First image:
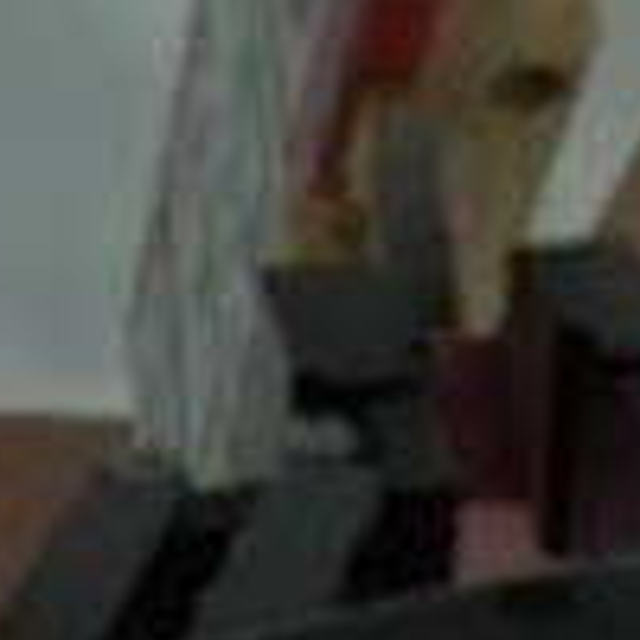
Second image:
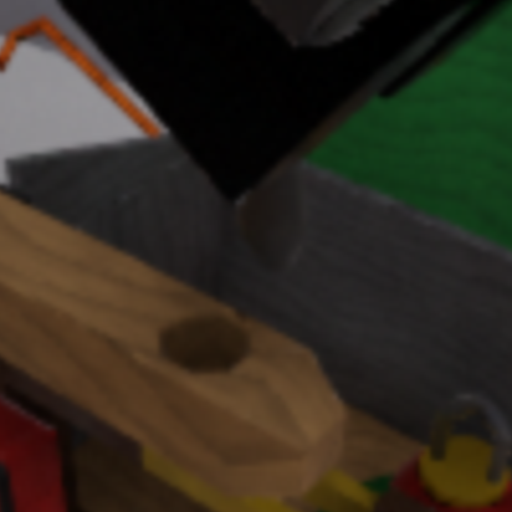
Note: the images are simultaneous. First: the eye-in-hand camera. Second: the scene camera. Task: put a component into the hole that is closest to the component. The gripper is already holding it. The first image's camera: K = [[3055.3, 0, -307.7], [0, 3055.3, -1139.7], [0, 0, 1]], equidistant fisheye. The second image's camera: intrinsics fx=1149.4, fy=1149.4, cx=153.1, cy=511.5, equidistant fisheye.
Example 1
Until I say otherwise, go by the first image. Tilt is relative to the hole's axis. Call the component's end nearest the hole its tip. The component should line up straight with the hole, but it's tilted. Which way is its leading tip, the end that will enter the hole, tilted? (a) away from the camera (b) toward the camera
b
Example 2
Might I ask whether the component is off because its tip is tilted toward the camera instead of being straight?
Yes
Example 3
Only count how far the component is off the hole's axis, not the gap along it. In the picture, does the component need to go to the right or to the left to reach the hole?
It needs to go to the right.
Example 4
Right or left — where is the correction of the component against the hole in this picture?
Right
